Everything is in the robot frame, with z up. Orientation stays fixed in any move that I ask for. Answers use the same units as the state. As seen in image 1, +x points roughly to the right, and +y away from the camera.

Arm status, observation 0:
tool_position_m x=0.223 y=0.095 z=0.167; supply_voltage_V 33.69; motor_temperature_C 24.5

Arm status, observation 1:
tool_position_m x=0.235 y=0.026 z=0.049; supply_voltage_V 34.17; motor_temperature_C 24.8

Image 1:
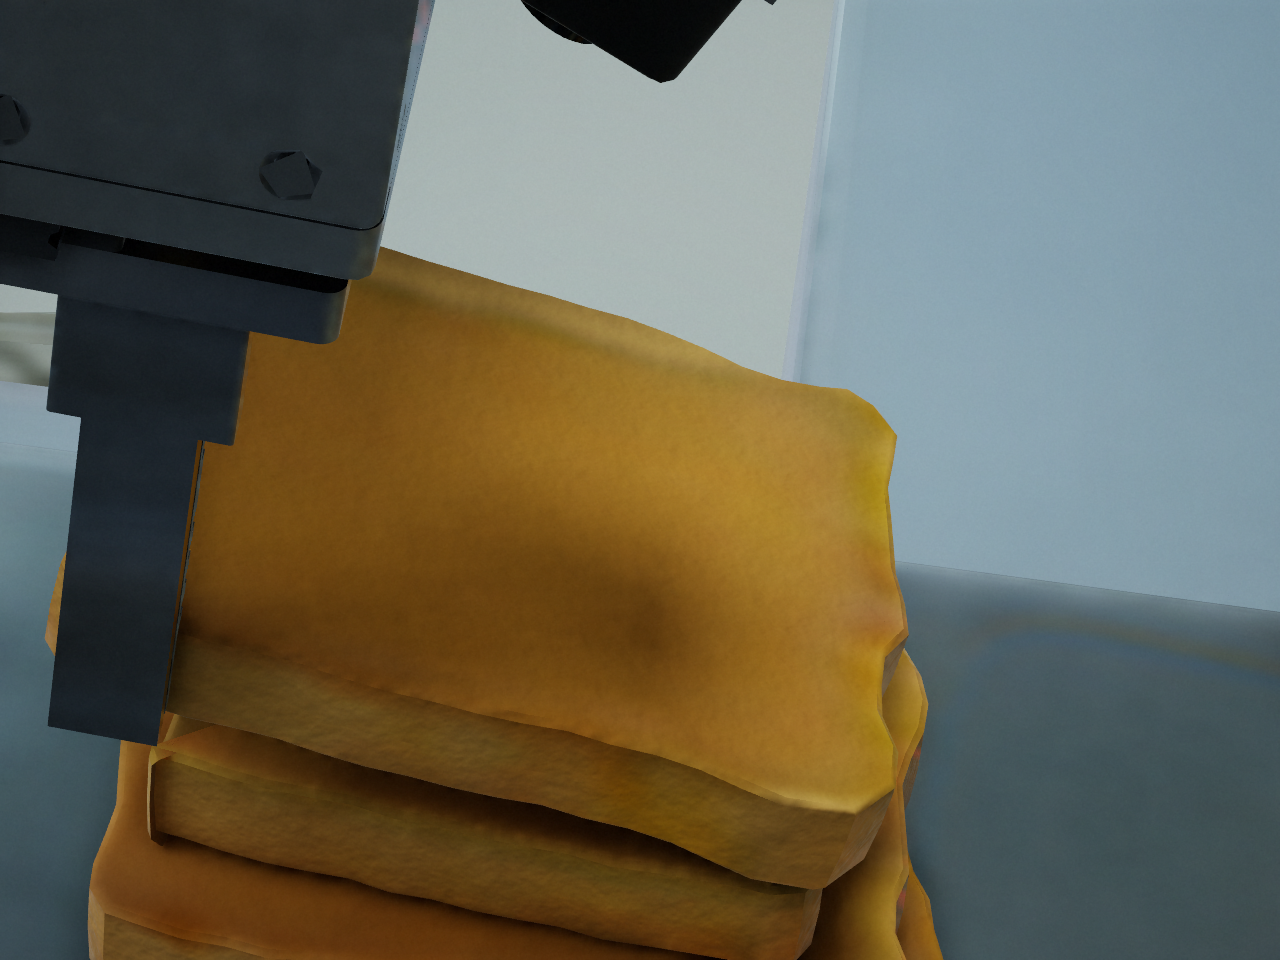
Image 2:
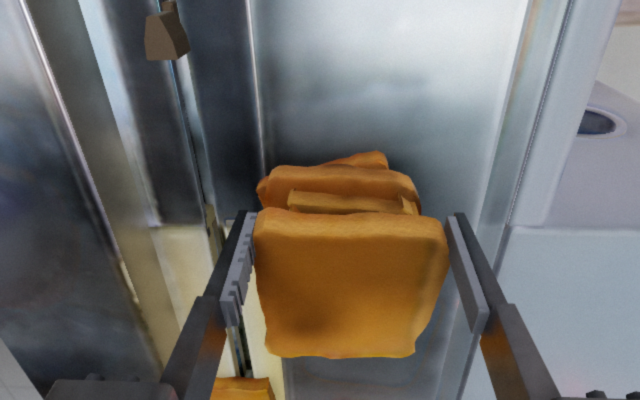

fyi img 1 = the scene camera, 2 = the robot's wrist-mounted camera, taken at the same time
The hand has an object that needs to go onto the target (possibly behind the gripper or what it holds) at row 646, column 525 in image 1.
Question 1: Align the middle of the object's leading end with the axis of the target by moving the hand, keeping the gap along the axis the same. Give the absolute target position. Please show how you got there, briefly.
Now at x=0.235 y=0.026 z=0.049
Move by x=0.004 y=0.001 z=0.000
x: 0.235 + 0.004 = 0.239
y: 0.026 + 0.001 = 0.027
z: 0.049 + 0.000 = 0.049
Final answer: x=0.239 y=0.027 z=0.049

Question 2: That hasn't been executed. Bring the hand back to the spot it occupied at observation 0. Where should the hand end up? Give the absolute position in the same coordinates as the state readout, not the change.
x=0.223 y=0.095 z=0.167

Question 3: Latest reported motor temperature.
24.8 C
